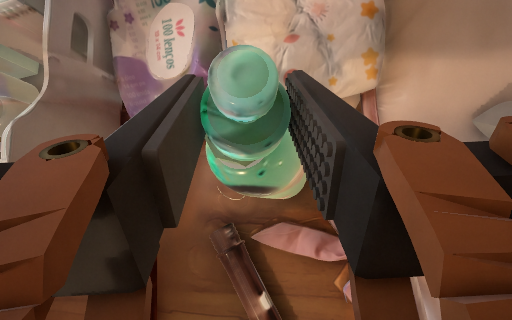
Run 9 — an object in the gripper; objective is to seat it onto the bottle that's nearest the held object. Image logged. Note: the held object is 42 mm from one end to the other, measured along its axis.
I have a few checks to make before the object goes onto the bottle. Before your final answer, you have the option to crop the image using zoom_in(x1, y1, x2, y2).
zoom_in(110, 0, 300, 190)
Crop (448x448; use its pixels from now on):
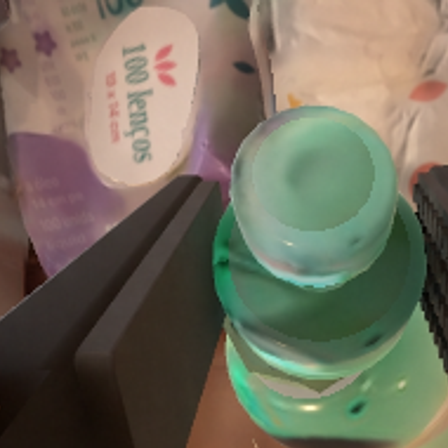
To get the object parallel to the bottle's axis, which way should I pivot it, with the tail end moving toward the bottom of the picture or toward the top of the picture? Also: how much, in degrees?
0°
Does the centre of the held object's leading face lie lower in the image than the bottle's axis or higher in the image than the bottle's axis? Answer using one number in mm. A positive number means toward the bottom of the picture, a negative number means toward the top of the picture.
-2.2
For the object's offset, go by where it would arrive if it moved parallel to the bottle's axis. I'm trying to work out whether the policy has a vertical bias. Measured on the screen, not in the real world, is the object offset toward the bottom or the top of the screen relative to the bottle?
Top
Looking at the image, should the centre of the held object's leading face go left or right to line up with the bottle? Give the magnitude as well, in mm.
7.6 mm left
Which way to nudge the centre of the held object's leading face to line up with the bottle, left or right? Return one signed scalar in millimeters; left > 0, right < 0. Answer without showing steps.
7.6
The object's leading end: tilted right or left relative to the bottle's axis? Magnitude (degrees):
14° left
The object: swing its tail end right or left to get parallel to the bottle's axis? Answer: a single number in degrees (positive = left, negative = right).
14
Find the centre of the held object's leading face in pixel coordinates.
(322, 288)
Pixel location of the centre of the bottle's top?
(290, 310)
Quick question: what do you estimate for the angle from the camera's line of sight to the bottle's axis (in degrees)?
24
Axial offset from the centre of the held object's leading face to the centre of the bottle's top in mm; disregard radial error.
4.9 mm
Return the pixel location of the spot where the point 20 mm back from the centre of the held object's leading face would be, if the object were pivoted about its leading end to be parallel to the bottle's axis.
(285, 248)
